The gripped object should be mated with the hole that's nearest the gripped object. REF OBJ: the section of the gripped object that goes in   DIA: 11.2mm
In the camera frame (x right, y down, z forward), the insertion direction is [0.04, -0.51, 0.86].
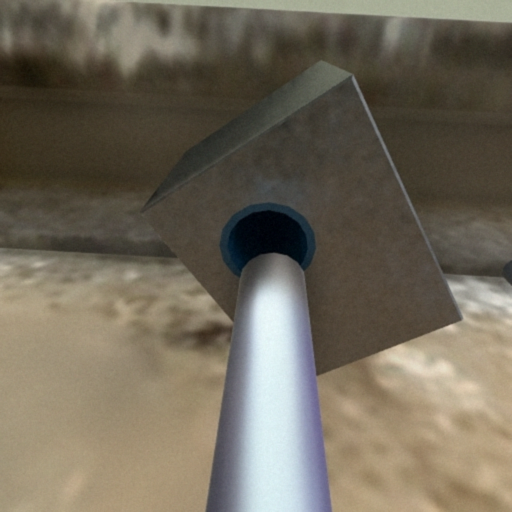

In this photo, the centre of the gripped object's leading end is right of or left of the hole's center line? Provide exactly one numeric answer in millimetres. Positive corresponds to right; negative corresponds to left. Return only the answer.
1
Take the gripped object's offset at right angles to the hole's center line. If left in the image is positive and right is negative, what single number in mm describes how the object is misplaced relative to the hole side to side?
-1 mm
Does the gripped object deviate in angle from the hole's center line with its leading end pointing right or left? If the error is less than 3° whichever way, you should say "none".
none
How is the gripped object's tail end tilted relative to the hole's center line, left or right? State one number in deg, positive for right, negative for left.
0
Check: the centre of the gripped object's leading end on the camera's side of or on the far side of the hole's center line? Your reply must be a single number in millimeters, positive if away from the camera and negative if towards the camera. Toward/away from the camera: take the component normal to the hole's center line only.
-1
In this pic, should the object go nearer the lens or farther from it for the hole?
Farther
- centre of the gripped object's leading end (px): (272, 280)
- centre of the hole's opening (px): (267, 247)
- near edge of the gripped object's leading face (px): (273, 252)
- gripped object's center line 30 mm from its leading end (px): (270, 446)
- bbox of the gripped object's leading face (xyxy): [240, 252, 305, 306]
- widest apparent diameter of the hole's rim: 80 px
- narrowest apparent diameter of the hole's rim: 69 px
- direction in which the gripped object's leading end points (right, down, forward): [0.05, -0.52, 0.86]
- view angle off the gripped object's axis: 35°
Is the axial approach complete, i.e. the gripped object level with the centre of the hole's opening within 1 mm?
no
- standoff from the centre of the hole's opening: 13 mm
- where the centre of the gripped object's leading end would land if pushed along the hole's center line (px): (272, 244)
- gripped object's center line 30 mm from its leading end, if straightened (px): (272, 445)
